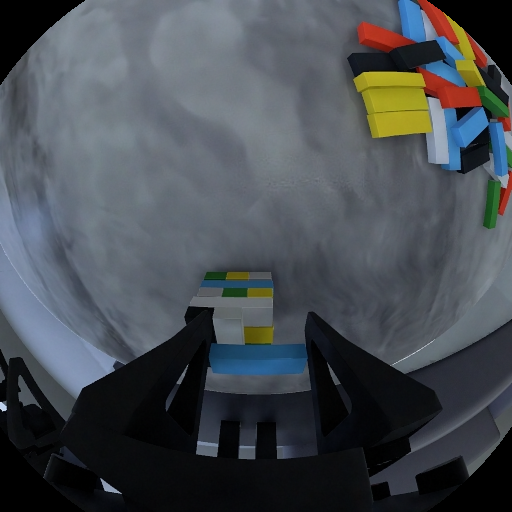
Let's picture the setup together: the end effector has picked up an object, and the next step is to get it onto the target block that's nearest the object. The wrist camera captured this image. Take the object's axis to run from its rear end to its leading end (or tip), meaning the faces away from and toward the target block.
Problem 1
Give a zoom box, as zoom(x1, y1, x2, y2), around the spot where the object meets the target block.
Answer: zoom(180, 240, 330, 390)
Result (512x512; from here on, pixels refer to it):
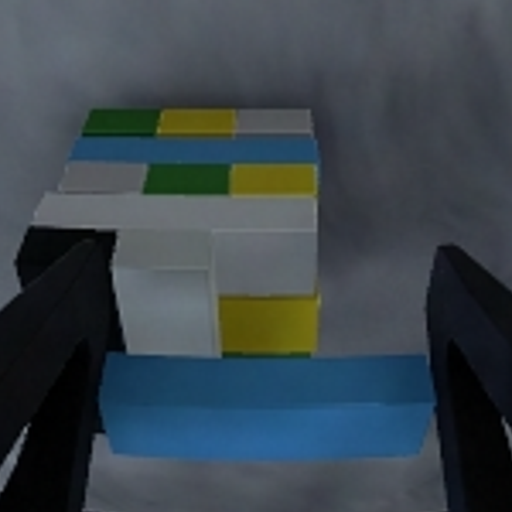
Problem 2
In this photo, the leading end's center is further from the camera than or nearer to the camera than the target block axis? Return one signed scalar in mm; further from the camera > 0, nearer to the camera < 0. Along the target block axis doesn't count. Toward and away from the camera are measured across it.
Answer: -8.1
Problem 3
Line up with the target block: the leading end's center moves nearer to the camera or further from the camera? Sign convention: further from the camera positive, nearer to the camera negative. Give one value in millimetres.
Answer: 8.1
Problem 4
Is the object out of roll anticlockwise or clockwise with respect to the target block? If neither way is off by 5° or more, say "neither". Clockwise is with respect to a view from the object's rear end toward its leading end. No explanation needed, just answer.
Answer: neither
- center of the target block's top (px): x=268, y=327
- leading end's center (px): x=266, y=386
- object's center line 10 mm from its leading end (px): x=266, y=435
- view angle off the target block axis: 48°
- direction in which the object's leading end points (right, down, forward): [0.00, -0.45, 0.89]
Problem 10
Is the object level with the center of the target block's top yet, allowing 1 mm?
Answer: no
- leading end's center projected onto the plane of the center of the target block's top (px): x=267, y=299
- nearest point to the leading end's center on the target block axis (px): x=268, y=413
